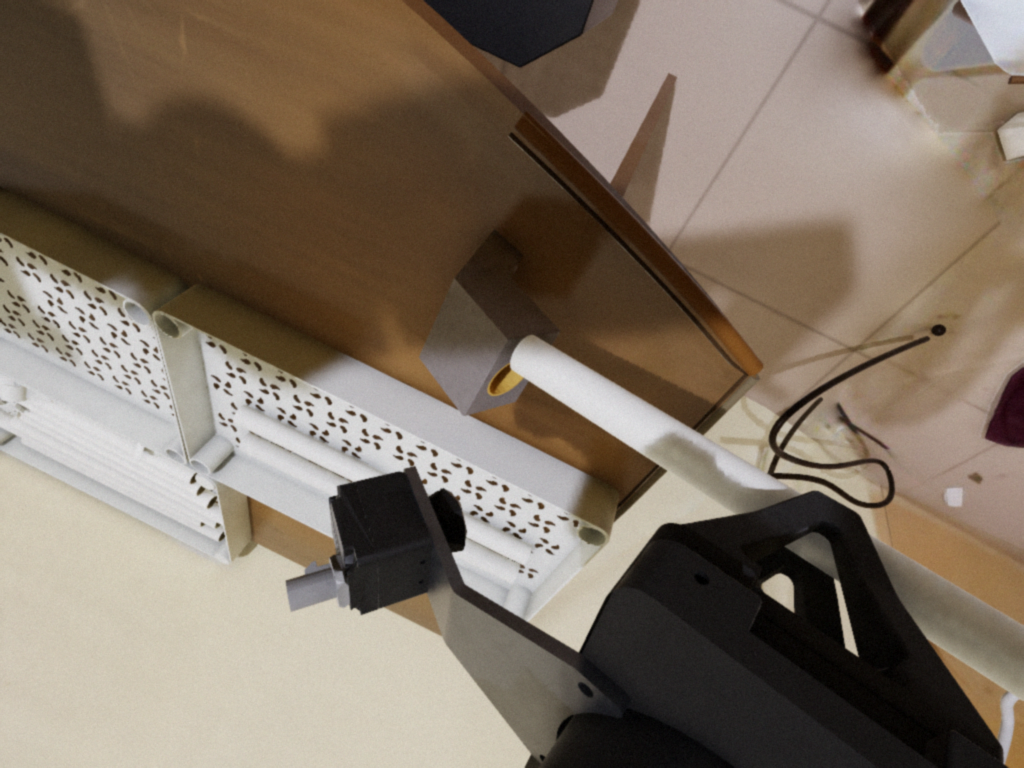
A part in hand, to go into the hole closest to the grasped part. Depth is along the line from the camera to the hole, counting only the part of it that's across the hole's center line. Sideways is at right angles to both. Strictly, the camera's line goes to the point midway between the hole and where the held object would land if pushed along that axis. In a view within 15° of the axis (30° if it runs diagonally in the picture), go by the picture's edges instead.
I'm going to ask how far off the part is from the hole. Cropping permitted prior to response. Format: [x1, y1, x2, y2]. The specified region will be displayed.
[420, 240, 670, 490]
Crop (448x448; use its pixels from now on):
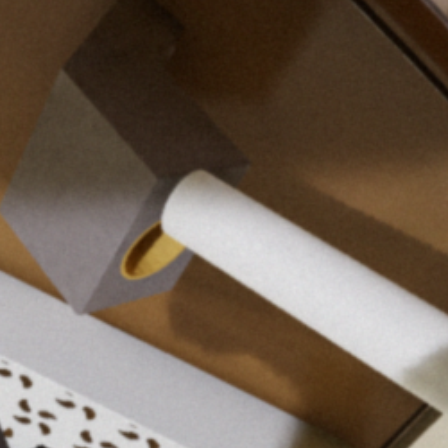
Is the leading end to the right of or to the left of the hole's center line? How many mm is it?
Right, 11.6 mm
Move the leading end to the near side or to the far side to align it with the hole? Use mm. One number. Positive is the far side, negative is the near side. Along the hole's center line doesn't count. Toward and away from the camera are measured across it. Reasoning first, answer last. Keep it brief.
Leading end at (186, 202), hole at (160, 246)
Gap along the axis ≈ 3.8 mm
Pushed straight in, it lands at (176, 191)
Its miss has a component of 30.5 px to the near side
Scale that way ≈ 1.78 px/mm
Offset = 30.5 / 1.78 = 17.1 mm
=> +17.1
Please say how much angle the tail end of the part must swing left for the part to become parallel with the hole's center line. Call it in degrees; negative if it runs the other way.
+15
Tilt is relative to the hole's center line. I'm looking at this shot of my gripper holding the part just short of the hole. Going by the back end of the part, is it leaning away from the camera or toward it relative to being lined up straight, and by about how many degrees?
Toward the camera, 3°
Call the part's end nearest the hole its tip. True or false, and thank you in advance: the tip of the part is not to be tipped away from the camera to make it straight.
True
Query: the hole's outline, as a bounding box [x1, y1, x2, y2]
[124, 214, 194, 276]
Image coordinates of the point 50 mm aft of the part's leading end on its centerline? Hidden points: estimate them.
(366, 314)
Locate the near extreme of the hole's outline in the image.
(146, 232)
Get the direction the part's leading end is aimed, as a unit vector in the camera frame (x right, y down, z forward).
[-0.74, -0.49, 0.45]
